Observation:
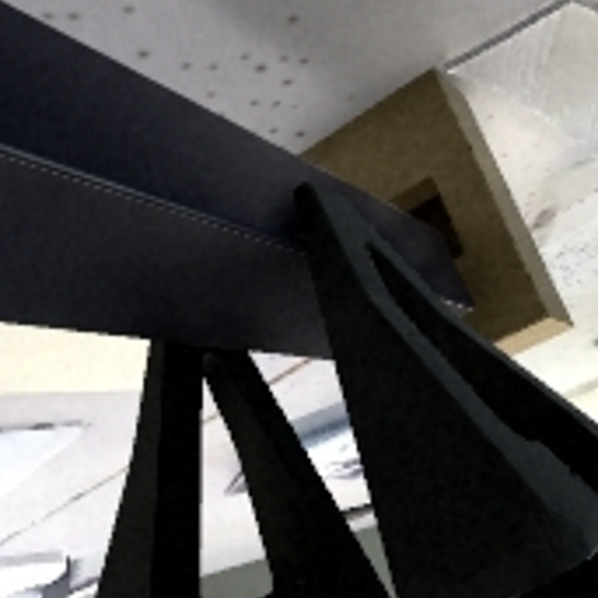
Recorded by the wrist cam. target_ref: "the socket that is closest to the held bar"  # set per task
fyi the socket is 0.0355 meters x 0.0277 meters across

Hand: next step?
Twist the held bar 4° clockwise, as seen from its rear end. Move the held bar 14.6 mm toward the top of the picture and 13.2 mm to the far side. Then slide it straight in.
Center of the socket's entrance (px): x=398, y=240
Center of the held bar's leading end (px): x=408, y=297
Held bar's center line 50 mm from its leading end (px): x=305, y=266
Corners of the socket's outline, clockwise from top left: x=339, y=229, x=431, y=174, x=465, y=253, x=365, y=306
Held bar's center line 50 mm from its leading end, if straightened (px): x=305, y=266
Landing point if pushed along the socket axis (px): x=417, y=300
